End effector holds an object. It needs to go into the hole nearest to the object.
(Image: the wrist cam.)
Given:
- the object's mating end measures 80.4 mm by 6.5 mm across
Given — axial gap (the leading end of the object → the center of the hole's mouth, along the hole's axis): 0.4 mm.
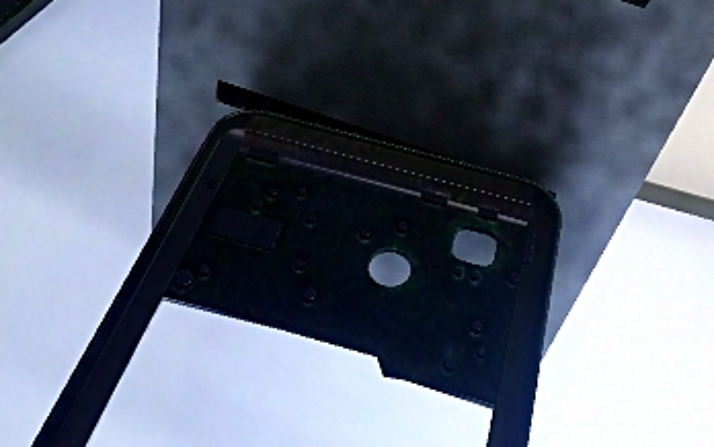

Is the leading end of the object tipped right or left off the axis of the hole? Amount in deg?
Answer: left, 1°
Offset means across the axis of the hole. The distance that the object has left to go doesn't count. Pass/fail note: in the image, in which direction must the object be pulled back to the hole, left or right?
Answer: Left
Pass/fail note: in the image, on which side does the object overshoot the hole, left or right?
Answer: Right
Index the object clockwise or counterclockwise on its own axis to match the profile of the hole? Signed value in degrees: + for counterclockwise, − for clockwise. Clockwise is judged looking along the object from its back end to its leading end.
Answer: -5
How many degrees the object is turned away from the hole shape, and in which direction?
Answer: 5° counterclockwise
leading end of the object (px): (392, 151)
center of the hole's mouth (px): (383, 146)
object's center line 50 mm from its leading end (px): (323, 350)
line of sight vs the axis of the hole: 51°
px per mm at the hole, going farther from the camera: 2.8
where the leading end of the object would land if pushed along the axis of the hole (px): (393, 150)
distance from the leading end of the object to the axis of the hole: 2 mm
